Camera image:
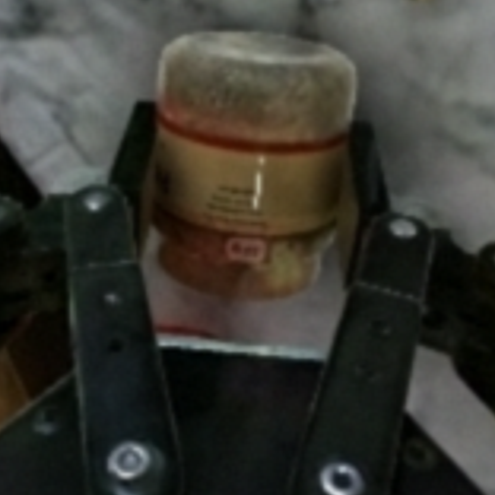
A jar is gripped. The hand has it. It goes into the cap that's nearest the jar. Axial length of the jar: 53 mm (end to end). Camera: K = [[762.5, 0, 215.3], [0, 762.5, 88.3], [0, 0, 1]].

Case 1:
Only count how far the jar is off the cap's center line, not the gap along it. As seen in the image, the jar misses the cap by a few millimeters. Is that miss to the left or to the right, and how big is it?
To the right, 14.0 mm
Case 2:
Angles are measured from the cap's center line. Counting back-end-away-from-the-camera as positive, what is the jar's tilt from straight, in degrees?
-3 degrees
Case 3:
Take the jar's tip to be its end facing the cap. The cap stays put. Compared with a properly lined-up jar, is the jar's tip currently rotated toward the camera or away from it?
The tip is rotated 3° away from the camera.
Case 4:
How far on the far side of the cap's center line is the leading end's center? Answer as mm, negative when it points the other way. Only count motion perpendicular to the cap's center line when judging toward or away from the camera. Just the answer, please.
-3.1
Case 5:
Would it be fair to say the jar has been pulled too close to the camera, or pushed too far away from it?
pulled
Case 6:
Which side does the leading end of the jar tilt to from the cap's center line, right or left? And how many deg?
Right, 1°
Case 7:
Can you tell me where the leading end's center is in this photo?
(238,258)
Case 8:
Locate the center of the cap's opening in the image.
(170,366)
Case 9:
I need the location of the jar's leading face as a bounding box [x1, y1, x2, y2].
[157, 224, 318, 300]
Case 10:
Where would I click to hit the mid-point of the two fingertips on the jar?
(249,141)
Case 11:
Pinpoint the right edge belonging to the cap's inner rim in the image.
(248,375)
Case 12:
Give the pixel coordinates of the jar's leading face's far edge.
(238,224)
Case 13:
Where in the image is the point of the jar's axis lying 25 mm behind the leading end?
(248,162)
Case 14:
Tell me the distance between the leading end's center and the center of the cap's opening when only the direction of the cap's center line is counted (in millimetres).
32.9 mm
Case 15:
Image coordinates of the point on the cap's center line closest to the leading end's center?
(182,247)
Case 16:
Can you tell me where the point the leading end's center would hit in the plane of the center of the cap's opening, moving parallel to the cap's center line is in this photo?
(223,379)
